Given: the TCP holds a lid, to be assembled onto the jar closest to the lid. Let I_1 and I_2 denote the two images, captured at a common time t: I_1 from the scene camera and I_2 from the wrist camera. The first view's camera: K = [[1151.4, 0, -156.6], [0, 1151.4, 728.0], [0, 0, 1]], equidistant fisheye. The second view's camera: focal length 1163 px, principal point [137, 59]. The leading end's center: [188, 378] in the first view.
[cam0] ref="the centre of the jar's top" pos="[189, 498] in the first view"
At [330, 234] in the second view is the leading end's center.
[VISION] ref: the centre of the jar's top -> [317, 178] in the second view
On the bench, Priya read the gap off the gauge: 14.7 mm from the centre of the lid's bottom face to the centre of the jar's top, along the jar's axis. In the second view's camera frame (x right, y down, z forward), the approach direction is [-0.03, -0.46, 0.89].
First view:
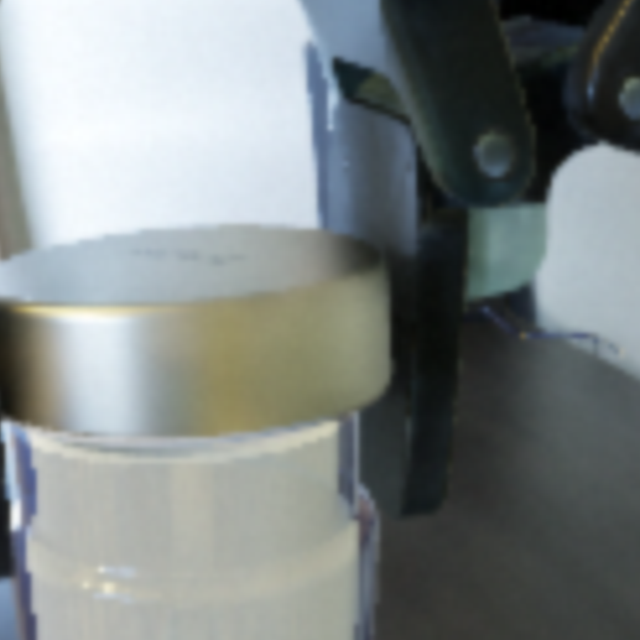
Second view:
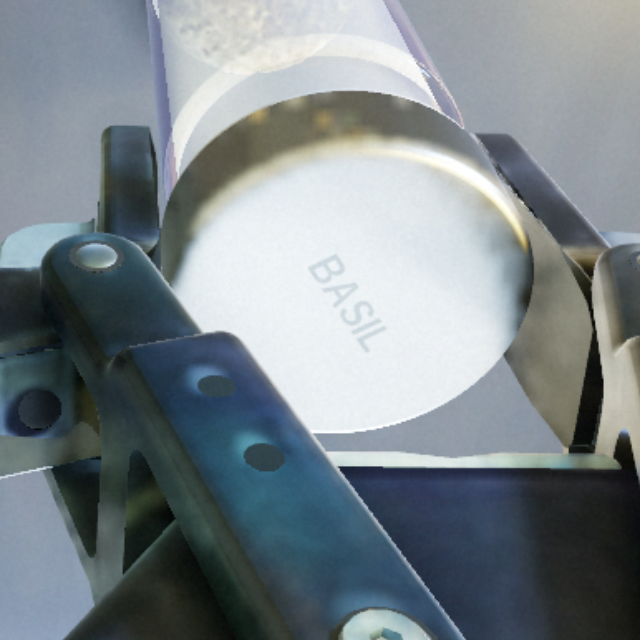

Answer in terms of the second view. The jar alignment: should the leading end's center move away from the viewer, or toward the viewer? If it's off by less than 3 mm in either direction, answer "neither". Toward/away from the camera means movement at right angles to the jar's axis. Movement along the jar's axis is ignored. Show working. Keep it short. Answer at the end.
The second view: leading end at [330, 234], jar at [317, 178]
The first view: leading end at [188, 378], jar at [189, 498]
Let g be the gap along the axis, d the offset away from the second view's camera, and s the offset to the right in the second view
s ≈ -0.5 mm
In the second view it looks 7.4 mm out along the axis: 0.57 g + 0.82 d = 7.4
In the first view it looks 13.2 mm out along the axis: 0.92 g + 0.32 d - 0.23 s = 13.2
Solving: g = 14.6 mm, d = -1.1 mm
Answer: neither

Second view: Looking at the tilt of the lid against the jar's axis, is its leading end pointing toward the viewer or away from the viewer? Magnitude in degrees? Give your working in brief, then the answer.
Leading end at [330, 234]
10 mm back along its center line: [345, 283]
If it were straight, that would be at [344, 282]
The difference has a component of 1.2 px away from the viewer
At about 6.39 px/mm, that's 1.2 / 6.39 = 0.2 mm
Its back end leans asin(0.2 / 10) = 1° that way, so its leading end points toward the viewer
Answer: 1° toward
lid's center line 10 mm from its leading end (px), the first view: [179, 290]
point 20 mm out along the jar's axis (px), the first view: [175, 331]
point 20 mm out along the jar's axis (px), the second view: [343, 264]
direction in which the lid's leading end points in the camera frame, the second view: [-0.04, -0.47, 0.88]
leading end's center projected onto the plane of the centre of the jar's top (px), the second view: [312, 173]
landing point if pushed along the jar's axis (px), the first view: [197, 500]
